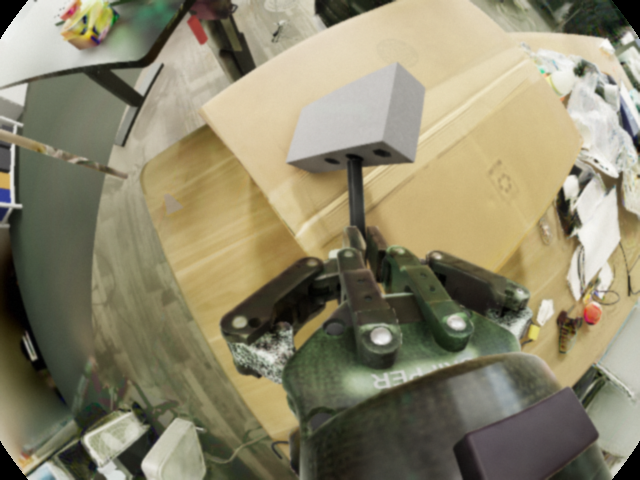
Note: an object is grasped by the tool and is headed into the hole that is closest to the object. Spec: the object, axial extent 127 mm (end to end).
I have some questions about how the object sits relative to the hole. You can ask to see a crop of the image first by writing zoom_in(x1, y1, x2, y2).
zoom_in(300, 150, 400, 250)
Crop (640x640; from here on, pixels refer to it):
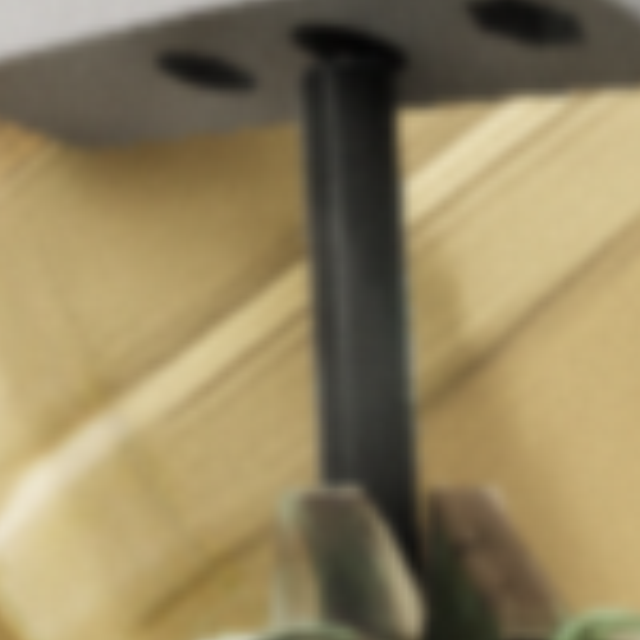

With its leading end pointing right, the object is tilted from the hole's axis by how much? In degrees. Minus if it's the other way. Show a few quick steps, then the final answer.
Leading end at (345, 64)
30 mm back along its center line: (363, 336)
If it were straight, that would be at (281, 327)
The difference has a component of 81.9 px right
At about 9.5 px/mm, that's 81.9 / 9.5 = 8.6 mm
Its back end leans asin(8.6 / 30) = 17° that way, so its leading end points left
So: -17

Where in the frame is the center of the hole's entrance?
(348, 48)

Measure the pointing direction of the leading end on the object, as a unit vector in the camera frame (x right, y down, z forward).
[-0.04, -1.00, 0.00]

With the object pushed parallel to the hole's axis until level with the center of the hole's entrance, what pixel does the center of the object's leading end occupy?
(347, 54)
